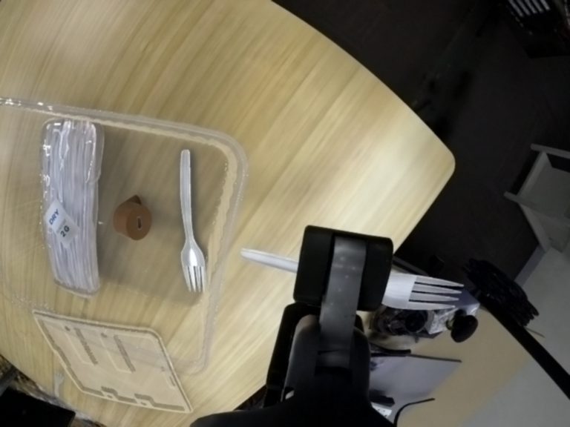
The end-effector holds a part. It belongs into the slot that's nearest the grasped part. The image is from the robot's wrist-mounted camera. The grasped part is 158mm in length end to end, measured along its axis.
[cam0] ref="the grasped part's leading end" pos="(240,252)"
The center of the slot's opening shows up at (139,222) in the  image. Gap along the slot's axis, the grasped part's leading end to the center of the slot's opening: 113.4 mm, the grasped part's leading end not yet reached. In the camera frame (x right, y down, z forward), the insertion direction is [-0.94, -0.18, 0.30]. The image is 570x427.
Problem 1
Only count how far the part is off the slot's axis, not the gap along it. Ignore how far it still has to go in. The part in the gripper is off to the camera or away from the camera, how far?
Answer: To the camera, 2 mm.
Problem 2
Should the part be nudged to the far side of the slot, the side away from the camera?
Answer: Yes
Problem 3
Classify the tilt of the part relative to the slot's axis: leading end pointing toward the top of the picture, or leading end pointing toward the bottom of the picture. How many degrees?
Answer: Down, 1 degree
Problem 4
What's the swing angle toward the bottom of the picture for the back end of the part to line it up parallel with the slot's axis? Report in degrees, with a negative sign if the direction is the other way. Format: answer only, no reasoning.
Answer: +1
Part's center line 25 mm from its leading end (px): (272,260)
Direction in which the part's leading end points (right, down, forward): [-0.94, -0.16, 0.29]
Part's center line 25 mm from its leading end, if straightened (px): (272,260)
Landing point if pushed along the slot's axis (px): (137,221)
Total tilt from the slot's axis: 1 degree
